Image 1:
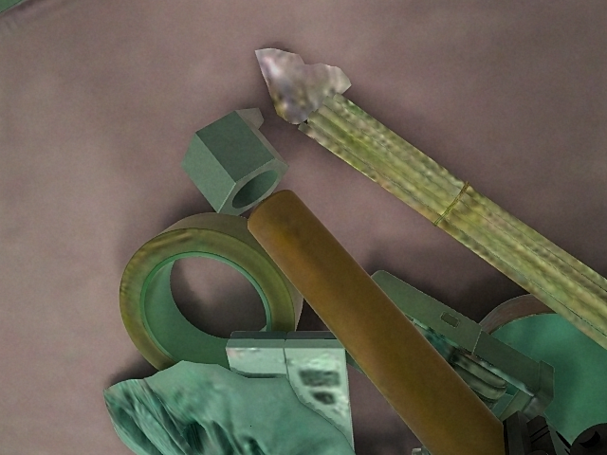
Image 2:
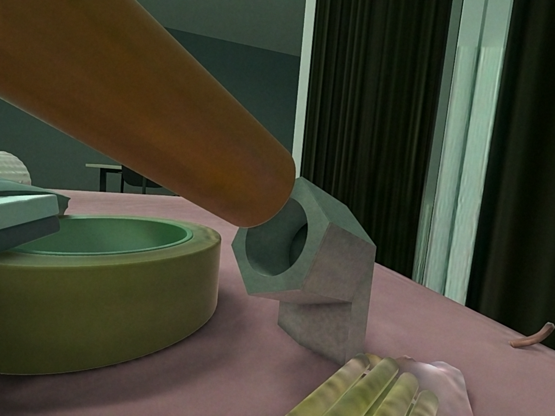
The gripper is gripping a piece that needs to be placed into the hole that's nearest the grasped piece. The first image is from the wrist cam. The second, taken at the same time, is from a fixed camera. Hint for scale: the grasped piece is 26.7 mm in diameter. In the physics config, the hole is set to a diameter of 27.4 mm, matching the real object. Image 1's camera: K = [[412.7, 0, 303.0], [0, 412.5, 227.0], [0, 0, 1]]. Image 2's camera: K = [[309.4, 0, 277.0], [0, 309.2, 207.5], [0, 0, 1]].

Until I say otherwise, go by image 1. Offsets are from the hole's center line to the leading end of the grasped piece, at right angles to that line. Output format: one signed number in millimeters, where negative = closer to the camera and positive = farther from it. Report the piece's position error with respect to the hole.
-12

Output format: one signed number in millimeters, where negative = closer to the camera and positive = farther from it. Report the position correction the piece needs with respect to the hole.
12

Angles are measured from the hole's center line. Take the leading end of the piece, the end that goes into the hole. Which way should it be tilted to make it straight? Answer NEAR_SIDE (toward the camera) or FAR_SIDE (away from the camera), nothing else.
NEAR_SIDE

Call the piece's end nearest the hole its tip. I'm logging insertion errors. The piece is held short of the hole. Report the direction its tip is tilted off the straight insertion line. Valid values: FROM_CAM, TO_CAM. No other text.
FROM_CAM

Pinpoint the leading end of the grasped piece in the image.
(270, 209)

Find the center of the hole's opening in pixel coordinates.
(255, 189)

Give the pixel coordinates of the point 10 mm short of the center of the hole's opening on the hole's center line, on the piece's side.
(267, 204)

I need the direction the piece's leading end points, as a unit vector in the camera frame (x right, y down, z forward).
[-0.62, -0.71, 0.32]

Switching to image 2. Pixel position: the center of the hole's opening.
(274, 234)

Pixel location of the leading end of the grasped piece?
(259, 187)

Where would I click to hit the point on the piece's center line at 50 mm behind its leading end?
(89, 61)

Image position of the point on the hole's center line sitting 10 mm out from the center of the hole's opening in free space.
(253, 226)

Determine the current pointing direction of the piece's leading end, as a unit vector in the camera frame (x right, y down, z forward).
[0.56, 0.40, 0.72]

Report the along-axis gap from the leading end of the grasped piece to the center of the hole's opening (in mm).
16 mm

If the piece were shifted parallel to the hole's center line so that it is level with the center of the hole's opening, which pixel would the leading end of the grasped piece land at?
(292, 205)

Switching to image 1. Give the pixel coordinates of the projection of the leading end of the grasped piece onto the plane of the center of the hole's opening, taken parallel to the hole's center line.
(248, 183)
